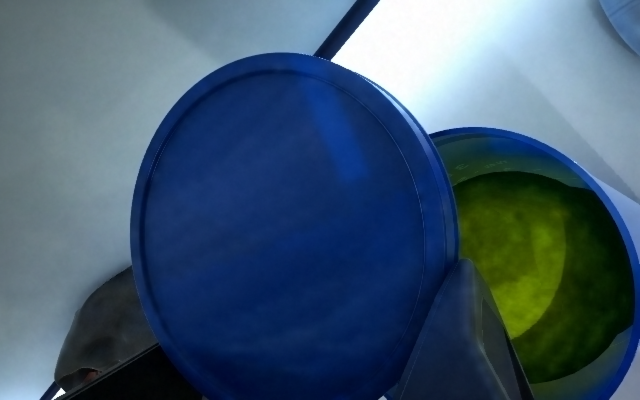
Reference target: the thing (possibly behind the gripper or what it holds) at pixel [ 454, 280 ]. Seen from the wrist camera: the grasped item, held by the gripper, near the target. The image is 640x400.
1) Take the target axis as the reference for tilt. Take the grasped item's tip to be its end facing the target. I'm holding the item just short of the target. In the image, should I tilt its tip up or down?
Down

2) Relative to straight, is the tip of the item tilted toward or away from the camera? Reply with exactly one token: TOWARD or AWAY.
AWAY

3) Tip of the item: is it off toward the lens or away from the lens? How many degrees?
Away from the lens, 11°

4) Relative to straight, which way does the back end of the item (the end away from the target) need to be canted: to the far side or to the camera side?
Far side

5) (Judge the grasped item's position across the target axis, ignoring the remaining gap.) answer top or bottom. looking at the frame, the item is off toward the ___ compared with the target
top

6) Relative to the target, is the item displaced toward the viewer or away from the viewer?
Away from the viewer

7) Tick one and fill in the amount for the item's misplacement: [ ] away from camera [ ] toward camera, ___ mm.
Away from camera, 27 mm

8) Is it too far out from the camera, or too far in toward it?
Too far out from the camera, 27 mm.
